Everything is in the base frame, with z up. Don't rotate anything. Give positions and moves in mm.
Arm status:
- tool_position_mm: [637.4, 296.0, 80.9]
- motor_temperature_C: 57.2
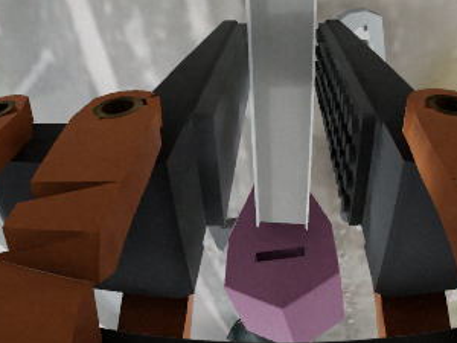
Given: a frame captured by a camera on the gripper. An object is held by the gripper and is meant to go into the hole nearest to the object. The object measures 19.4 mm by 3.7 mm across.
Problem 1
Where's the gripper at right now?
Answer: [637.4, 296.0, 80.9]
